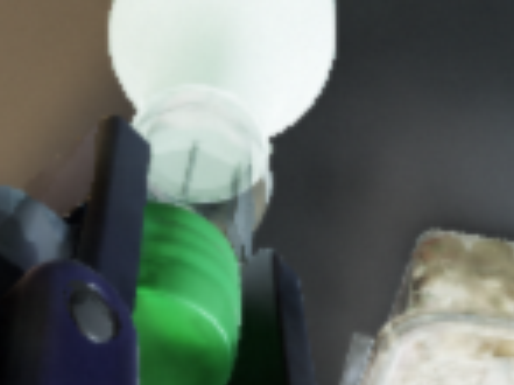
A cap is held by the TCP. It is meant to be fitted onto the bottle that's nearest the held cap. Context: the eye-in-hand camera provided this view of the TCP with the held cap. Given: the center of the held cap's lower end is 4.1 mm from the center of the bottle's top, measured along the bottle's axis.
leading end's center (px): (147, 269)
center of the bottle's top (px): (177, 252)
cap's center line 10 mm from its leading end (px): (140, 319)
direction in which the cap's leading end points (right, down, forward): [0.01, -0.56, 0.83]
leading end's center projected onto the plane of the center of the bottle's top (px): (152, 250)

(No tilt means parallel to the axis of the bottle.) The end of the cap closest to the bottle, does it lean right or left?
It leans left.

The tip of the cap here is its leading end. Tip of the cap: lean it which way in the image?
Right

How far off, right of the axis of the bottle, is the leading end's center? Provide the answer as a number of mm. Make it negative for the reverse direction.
-4

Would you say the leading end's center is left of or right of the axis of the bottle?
left

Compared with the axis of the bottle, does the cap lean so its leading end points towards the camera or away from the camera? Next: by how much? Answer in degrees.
3° away

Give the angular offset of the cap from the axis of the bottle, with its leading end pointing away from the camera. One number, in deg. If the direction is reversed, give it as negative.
3
